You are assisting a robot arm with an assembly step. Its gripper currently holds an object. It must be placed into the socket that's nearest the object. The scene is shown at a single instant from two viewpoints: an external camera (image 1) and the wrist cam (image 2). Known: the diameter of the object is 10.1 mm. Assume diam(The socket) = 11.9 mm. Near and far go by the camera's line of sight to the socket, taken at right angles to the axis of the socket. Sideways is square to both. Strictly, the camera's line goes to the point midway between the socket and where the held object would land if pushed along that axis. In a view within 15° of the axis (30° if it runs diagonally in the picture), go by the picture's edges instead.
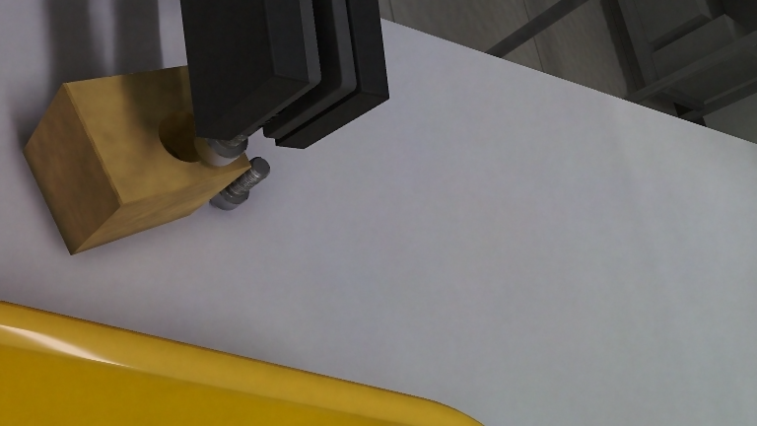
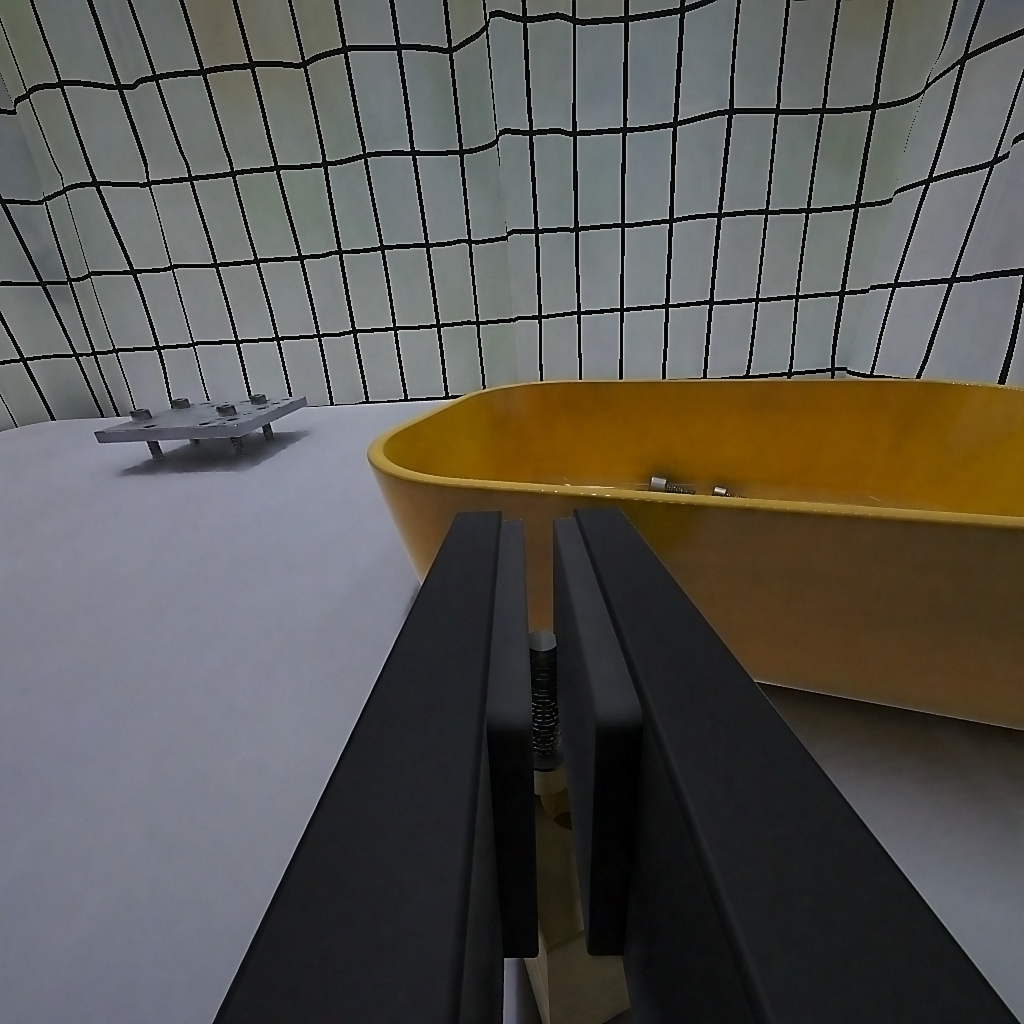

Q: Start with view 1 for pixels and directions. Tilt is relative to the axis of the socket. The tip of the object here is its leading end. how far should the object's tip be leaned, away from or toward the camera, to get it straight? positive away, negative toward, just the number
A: -3.6°
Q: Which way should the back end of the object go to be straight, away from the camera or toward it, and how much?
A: Away from the camera, 3.6 degrees.
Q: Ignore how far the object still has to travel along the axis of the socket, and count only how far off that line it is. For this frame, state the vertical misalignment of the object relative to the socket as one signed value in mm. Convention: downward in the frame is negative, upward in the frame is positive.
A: -5 mm
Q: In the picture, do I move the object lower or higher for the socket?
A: Move it higher in the picture.
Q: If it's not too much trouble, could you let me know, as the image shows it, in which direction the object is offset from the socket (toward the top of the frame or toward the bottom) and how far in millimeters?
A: Toward the bottom of the frame, 5 mm
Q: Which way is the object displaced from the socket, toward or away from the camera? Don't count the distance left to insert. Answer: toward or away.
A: away
